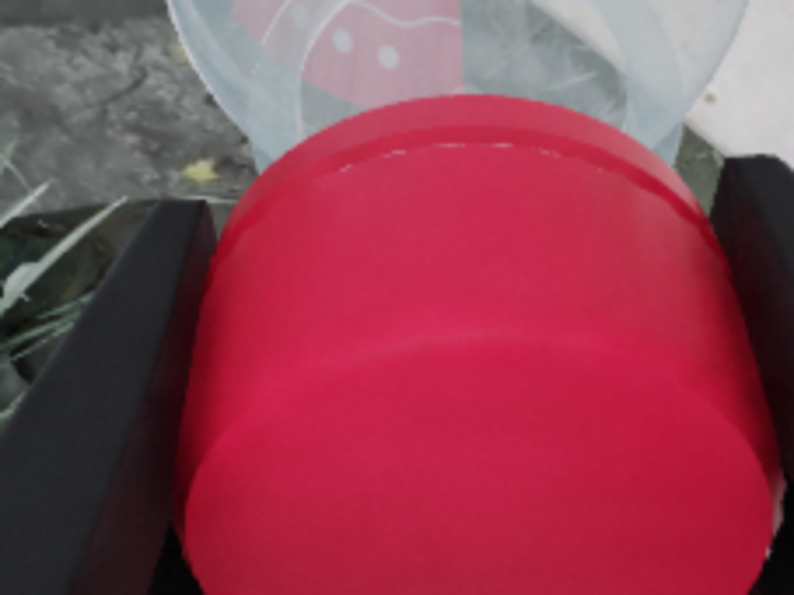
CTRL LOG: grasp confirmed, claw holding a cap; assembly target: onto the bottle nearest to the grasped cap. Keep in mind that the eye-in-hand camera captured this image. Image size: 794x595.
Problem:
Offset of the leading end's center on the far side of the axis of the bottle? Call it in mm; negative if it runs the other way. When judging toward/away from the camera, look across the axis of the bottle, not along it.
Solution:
1
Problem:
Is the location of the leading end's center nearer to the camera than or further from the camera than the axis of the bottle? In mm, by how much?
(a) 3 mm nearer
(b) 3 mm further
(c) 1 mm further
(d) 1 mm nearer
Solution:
c
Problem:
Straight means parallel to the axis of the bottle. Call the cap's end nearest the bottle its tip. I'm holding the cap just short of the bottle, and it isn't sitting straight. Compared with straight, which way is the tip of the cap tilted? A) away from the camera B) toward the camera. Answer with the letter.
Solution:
B
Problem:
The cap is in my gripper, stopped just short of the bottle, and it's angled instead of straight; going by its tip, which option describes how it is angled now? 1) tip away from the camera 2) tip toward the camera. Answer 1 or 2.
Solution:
2
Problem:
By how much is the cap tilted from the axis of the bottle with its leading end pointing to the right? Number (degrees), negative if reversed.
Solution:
0
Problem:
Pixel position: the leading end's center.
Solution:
(463, 308)
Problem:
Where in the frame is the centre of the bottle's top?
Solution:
(469, 251)
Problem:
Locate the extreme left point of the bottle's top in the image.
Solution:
(277, 258)
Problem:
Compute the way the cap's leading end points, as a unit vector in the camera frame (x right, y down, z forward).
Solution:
[0.02, -0.58, 0.81]
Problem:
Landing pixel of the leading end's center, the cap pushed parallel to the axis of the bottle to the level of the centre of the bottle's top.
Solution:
(462, 261)
